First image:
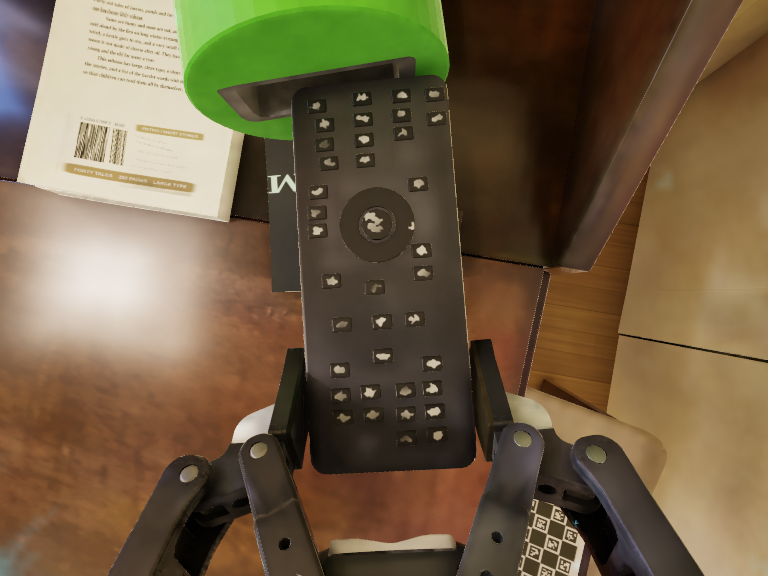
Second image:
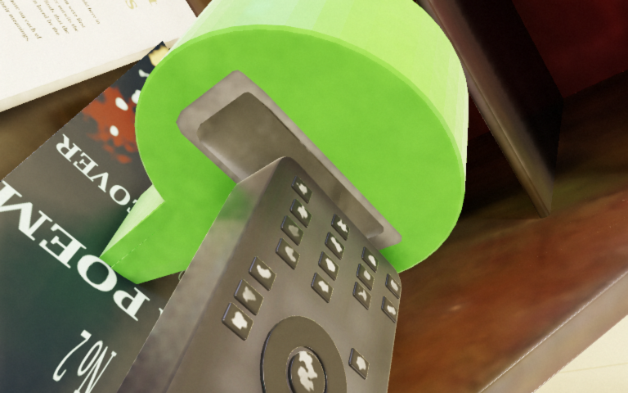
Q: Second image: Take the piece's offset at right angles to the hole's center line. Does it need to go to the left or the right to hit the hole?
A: left
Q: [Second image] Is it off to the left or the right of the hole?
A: right
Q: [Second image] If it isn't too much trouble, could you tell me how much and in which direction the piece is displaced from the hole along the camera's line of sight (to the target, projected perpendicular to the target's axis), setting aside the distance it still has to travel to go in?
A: 12.6 mm away from the camera
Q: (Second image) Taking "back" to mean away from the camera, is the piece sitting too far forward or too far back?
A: too far back
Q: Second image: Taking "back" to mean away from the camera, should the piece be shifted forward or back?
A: forward
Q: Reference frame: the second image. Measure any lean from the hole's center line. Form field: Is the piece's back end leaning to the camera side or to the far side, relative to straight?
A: The back end leans 5° to the camera side.
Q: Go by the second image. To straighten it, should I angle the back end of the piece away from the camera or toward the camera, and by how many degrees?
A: Away from the camera, 5 degrees
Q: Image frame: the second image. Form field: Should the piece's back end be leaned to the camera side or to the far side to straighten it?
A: The back end should be leaned 5° to the far side.
